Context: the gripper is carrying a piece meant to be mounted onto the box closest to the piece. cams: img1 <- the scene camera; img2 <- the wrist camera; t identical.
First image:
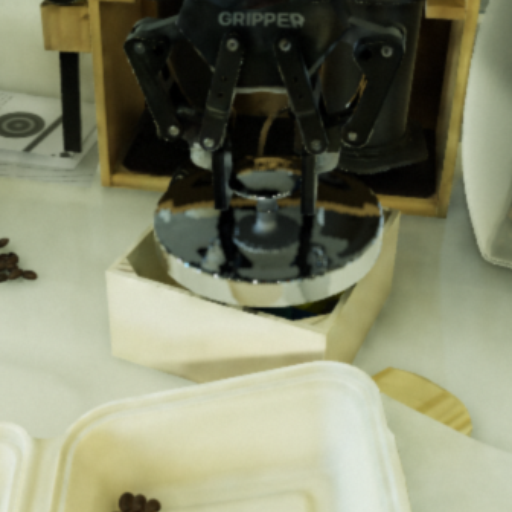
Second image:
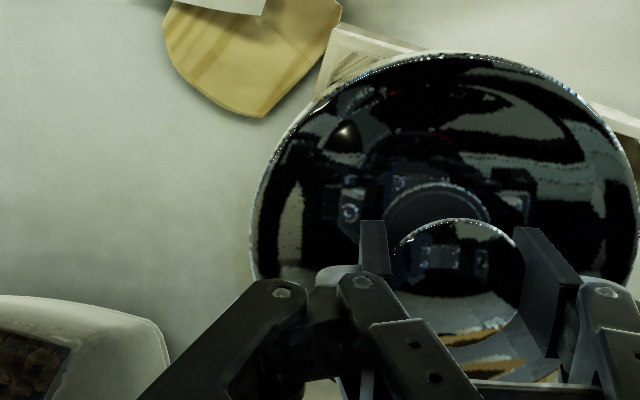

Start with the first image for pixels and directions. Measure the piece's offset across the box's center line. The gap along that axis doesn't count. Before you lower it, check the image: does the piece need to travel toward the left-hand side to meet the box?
Yes
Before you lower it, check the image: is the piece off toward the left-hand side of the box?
No
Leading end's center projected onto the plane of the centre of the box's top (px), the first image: [266, 252]
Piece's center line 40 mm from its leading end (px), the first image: [266, 175]
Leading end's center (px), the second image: [432, 233]
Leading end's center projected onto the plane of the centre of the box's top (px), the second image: [429, 221]
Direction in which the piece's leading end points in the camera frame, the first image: [0.07, 0.82, 0.57]
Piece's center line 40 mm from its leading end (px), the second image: [453, 287]
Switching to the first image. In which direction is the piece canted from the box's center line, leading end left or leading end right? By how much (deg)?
Right, 2.7°
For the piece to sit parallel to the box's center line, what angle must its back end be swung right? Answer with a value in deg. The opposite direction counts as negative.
2.7
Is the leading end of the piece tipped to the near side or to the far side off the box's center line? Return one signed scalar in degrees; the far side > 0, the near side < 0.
0.8
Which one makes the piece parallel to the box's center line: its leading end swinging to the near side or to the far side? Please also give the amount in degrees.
Near side, 0.8°
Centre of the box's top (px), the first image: [258, 239]
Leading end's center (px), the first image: [267, 236]
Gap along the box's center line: 10.7 mm
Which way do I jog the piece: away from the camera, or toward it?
away
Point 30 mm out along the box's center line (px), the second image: [453, 290]
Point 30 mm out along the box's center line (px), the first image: [260, 195]
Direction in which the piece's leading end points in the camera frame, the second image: [0.05, -0.33, 0.94]
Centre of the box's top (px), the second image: [442, 250]
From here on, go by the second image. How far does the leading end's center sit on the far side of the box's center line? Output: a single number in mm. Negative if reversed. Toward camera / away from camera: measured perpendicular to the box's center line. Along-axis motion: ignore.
-13.1
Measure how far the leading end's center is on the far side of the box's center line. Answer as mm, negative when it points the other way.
-13.1
